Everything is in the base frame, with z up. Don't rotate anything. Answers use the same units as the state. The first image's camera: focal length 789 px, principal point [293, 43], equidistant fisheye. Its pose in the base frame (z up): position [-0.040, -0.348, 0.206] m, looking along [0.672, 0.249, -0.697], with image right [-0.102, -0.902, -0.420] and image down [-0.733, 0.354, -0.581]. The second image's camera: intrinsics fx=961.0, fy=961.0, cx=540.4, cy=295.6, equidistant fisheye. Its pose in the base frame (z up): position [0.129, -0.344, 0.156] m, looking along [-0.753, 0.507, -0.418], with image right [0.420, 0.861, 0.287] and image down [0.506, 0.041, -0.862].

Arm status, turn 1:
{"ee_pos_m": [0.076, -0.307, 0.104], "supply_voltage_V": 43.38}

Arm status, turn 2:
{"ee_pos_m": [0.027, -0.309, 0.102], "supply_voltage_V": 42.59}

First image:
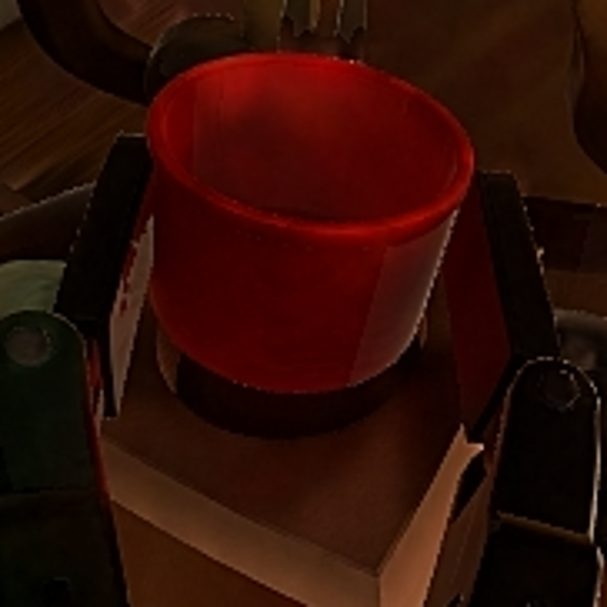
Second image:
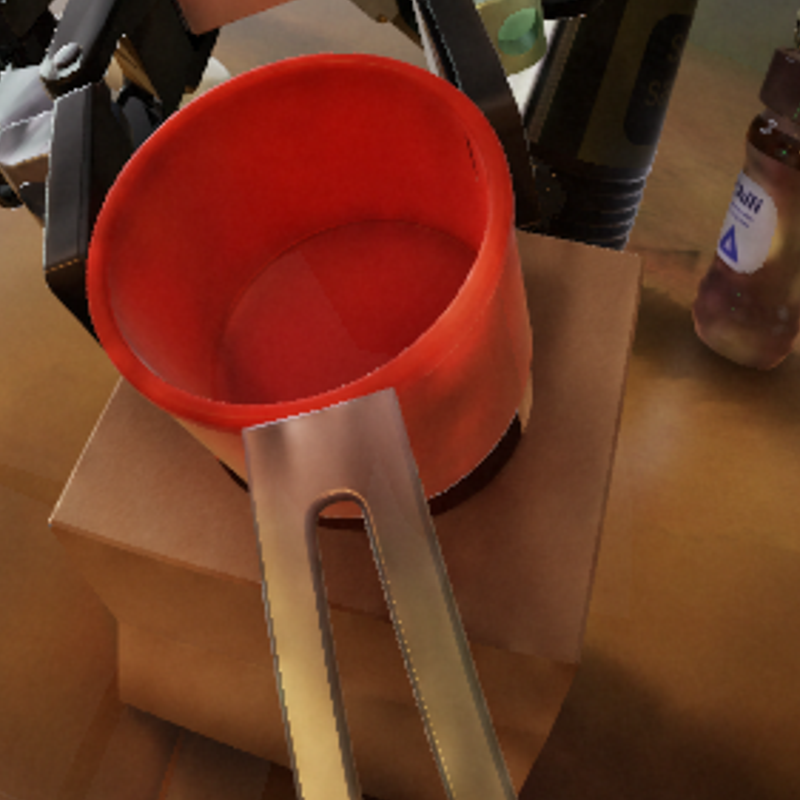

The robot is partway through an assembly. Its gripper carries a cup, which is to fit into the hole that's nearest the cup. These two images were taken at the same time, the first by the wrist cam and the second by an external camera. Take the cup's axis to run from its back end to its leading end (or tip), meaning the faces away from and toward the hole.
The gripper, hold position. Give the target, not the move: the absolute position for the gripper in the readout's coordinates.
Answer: [0.027, -0.309, 0.102]

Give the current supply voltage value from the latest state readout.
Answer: 42.59 V

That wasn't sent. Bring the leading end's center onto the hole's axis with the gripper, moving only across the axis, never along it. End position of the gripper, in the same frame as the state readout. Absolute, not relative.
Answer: [0.026, -0.309, 0.102]
